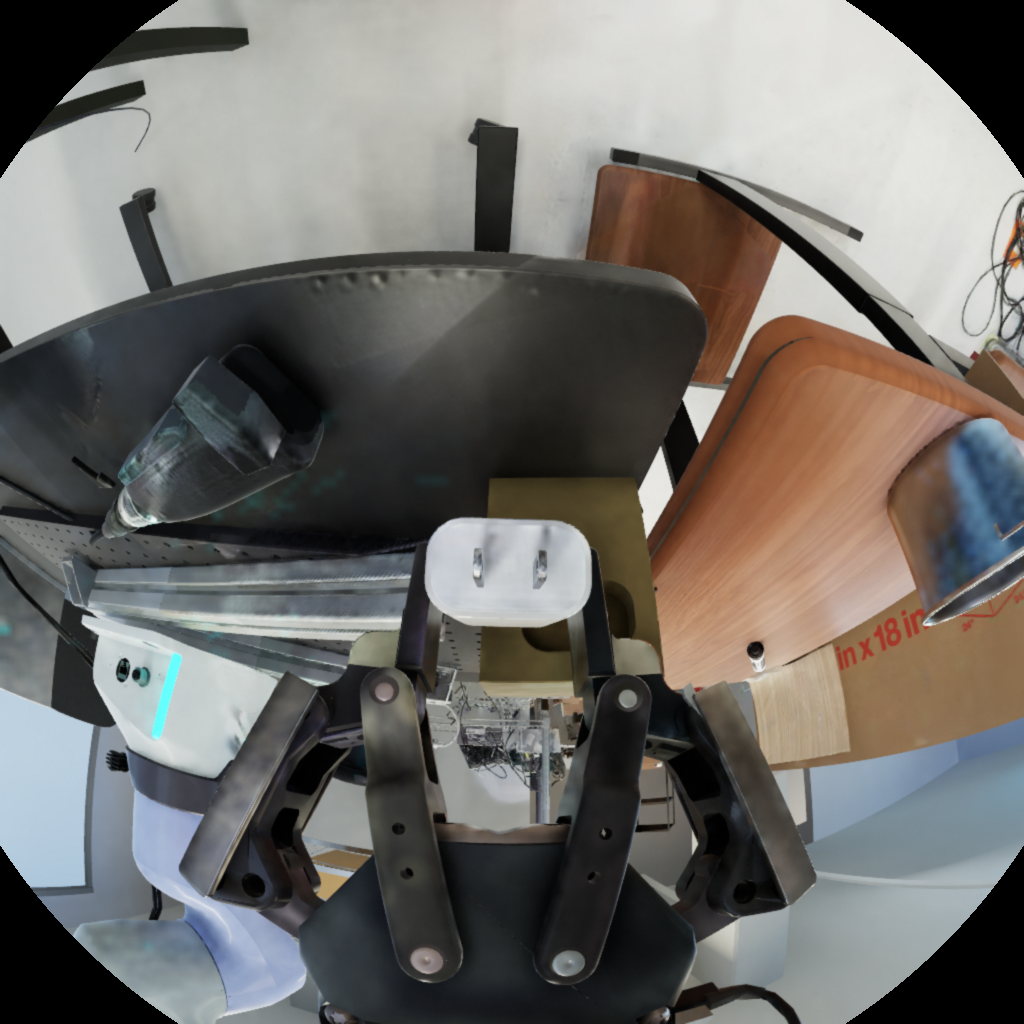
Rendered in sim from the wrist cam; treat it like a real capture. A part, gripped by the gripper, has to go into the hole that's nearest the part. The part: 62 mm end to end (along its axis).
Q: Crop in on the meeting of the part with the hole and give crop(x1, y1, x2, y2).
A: crop(240, 320, 700, 780)
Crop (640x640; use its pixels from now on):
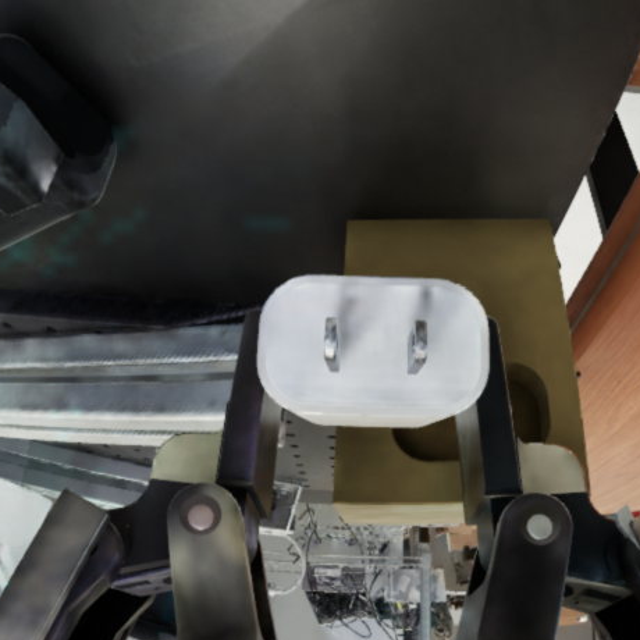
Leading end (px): (369, 378)
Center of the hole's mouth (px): (471, 410)
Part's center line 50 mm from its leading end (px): (374, 341)
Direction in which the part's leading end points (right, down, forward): [-0.03, 0.30, 0.95]
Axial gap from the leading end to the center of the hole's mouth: 16.7 mm
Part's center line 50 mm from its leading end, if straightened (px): (354, 262)
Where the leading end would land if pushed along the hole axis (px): (373, 402)
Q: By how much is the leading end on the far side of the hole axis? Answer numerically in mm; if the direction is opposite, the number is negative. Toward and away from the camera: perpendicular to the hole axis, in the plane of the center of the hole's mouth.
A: 0.4
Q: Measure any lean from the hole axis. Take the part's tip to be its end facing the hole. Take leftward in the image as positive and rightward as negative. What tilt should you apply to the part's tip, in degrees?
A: -6°
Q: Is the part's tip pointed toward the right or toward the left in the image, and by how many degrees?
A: Toward the left, 6°
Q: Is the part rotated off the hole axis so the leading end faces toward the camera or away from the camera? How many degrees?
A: Away, 16 deg
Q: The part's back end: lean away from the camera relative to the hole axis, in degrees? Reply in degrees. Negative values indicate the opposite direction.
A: -16
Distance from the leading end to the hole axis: 26.4 mm
